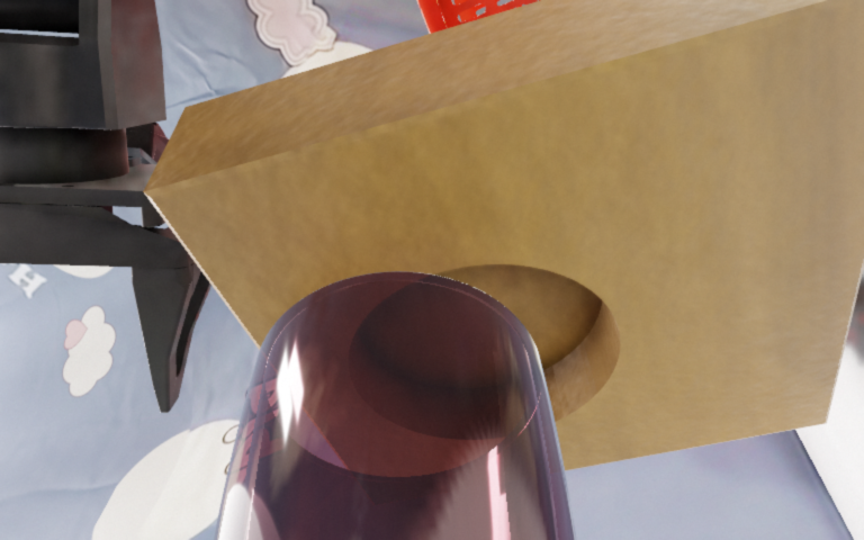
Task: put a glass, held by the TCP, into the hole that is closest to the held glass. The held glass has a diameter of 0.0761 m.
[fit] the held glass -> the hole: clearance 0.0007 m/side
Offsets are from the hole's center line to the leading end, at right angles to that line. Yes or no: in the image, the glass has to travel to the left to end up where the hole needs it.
No

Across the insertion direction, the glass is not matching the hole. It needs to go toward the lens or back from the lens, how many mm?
Back from the lens, 6.6 mm.

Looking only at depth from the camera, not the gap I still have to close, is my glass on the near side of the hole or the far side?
It's on the near side.

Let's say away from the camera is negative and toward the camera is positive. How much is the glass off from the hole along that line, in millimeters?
+6.6 mm

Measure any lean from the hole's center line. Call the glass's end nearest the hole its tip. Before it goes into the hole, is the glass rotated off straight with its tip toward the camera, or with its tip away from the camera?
It's rotated with its tip away from the camera.
